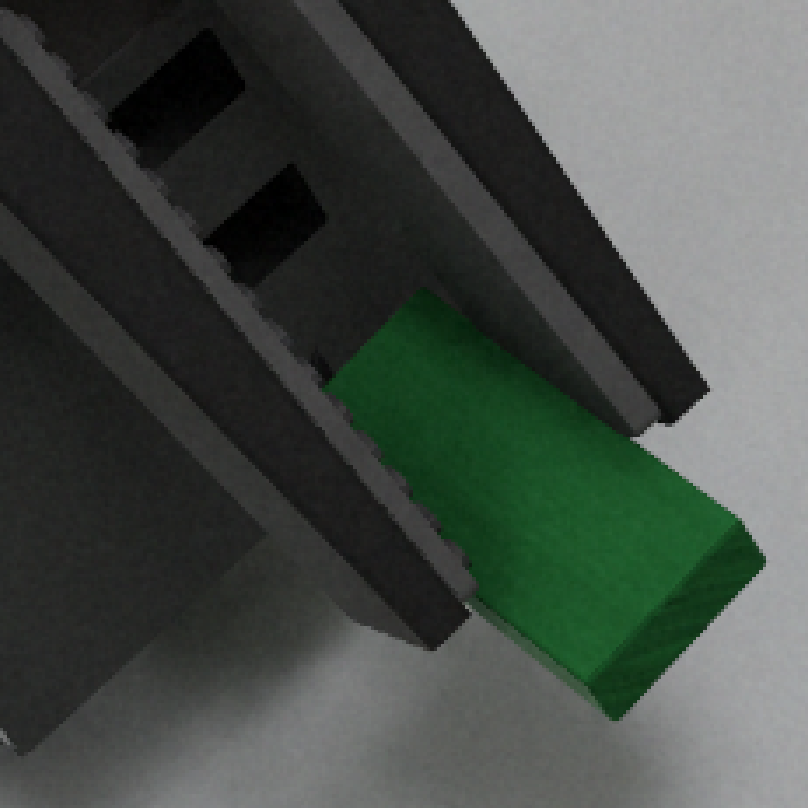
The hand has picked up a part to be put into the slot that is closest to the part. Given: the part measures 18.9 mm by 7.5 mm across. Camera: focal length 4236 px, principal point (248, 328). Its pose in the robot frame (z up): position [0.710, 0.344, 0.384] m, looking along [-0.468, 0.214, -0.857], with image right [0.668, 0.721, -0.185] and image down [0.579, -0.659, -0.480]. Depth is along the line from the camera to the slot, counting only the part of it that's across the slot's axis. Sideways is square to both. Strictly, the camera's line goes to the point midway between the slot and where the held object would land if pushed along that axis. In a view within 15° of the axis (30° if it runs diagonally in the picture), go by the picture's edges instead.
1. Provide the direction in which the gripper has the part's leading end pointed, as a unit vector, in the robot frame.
[-0.97, 0.02, -0.22]

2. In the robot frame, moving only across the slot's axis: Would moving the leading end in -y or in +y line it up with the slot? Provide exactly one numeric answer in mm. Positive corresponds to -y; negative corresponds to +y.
-4

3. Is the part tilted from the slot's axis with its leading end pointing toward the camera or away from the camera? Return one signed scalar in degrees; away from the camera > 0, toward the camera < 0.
-10

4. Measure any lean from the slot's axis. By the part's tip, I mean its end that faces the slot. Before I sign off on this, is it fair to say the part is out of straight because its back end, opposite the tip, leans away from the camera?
Yes

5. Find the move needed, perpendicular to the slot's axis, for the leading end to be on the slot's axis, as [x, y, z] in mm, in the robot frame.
[0.0, 3.8, -0.1]

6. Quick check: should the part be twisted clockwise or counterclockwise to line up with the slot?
clockwise

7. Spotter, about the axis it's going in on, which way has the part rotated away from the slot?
Counterclockwise

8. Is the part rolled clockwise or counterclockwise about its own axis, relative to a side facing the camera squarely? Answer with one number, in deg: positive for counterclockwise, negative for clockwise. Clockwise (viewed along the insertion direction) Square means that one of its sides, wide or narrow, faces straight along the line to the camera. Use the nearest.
-10

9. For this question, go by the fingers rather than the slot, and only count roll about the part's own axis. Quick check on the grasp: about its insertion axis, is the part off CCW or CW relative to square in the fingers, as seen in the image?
CCW

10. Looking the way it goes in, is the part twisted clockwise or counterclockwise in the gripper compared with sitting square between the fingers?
It's twisted counterclockwise in the gripper.

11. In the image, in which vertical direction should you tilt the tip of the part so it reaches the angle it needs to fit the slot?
Down

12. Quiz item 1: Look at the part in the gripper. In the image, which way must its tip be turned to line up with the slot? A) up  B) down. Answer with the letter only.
B

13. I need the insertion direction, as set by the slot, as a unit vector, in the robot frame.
[-0.91, 0.00, -0.41]

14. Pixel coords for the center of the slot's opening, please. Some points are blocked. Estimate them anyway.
(236, 257)

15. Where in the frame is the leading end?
(363, 380)

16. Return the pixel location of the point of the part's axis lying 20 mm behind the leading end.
(506, 490)

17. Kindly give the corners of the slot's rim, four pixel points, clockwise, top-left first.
(140, 296), (292, 160), (329, 220), (179, 355)

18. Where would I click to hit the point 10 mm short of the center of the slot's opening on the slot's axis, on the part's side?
(293, 292)

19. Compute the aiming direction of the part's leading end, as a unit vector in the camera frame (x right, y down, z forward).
[-0.60, -0.47, 0.65]

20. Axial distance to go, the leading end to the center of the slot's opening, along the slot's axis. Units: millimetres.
27 mm

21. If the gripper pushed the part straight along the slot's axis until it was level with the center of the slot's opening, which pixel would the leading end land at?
(206, 283)
